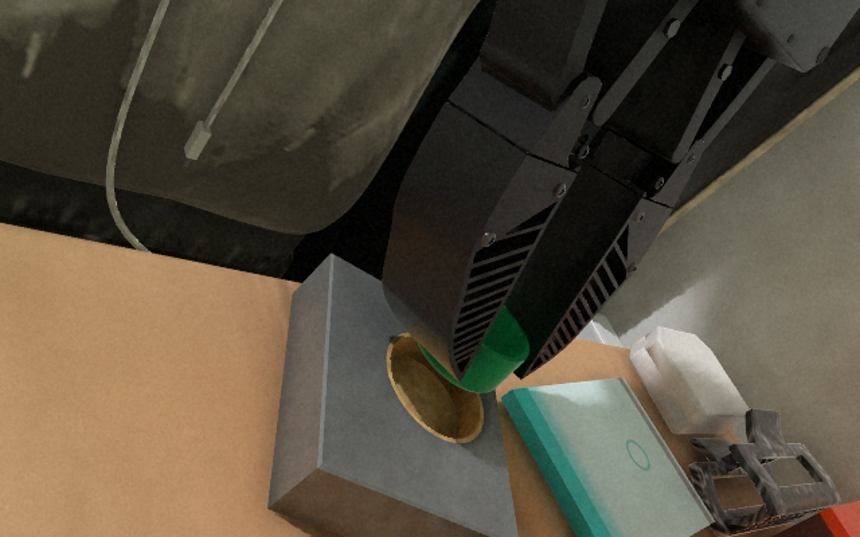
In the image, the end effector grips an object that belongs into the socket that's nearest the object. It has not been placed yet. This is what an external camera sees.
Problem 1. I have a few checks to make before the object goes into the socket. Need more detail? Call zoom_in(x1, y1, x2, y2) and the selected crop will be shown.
zoom_in(380, 250, 660, 530)
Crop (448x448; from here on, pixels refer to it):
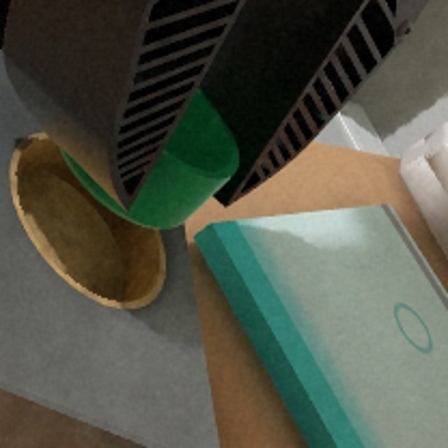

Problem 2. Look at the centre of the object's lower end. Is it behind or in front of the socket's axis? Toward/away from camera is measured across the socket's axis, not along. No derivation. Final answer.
behind

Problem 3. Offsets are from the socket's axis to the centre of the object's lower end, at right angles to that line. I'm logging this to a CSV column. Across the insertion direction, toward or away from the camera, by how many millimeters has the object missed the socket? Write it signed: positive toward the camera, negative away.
-10.1

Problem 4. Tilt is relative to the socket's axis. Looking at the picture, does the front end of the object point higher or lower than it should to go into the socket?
lower

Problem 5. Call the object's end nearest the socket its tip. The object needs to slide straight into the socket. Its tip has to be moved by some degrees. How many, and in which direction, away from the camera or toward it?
3 degrees, away from the camera.

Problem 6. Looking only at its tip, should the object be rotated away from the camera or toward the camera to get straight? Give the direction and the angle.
Away from the camera, 3°

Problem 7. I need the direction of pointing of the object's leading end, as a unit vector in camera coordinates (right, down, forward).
[-0.60, 0.68, 0.42]

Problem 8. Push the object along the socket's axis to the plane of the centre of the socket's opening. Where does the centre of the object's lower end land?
x=101, y=179

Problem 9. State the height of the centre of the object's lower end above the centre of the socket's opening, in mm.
4.7 mm

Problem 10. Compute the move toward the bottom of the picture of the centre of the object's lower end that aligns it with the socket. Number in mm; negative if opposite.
3.9

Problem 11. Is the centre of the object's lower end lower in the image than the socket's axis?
no

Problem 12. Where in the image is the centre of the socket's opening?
x=90, y=216

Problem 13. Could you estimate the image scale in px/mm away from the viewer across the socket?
3.3
